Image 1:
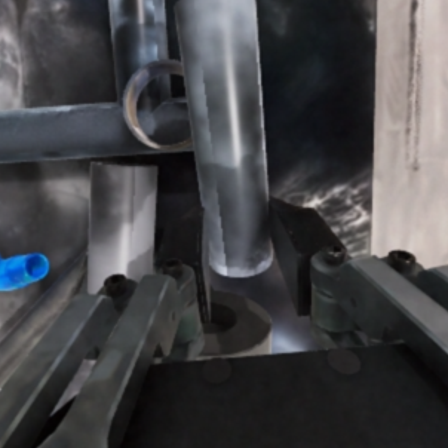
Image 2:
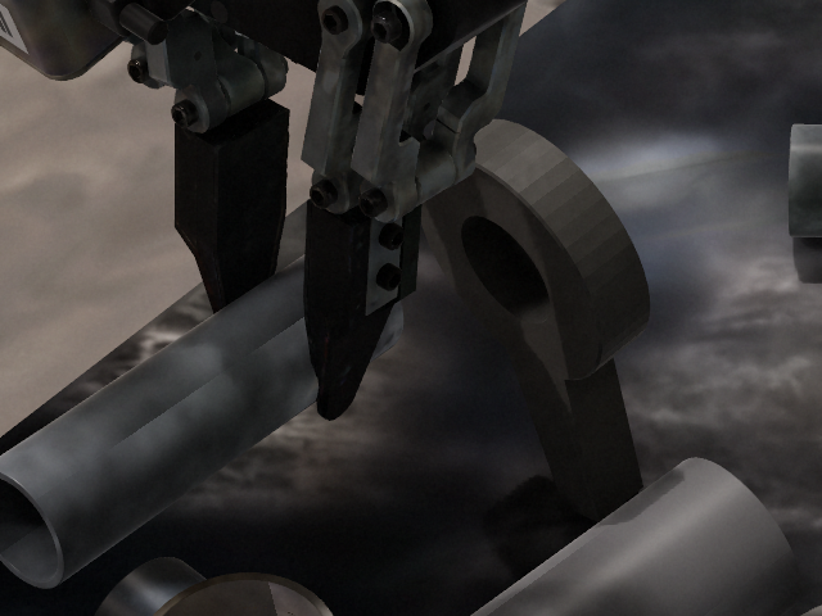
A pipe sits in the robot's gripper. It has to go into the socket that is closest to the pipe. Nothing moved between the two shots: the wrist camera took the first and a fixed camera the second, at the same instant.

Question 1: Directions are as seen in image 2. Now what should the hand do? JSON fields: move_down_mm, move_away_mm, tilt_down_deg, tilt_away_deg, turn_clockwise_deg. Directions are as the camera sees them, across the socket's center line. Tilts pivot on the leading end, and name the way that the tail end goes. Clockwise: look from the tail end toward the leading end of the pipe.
{"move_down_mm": 14.8, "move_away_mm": -4.1, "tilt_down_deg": 1, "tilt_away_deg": 14, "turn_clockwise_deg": 0}
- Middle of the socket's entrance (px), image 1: (207, 316)
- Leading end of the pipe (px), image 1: (240, 259)
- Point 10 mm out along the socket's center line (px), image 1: (207, 295)
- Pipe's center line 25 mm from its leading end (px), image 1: (235, 205)
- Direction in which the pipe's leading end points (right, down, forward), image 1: [0.13, 0.94, 0.32]
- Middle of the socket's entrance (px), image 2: (505, 270)
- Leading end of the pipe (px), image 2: (357, 294)
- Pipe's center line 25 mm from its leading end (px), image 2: (276, 350)
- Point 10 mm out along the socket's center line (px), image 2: (471, 295)
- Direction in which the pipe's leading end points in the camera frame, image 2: [0.66, -0.46, 0.60]
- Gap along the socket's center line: 29.4 mm
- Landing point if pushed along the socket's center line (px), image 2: (458, 220)
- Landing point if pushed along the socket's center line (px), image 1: (239, 323)
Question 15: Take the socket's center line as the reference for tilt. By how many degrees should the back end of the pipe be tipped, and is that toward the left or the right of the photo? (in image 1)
7°, toward the right.
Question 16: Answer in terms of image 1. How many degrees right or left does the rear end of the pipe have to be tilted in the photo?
7° right.
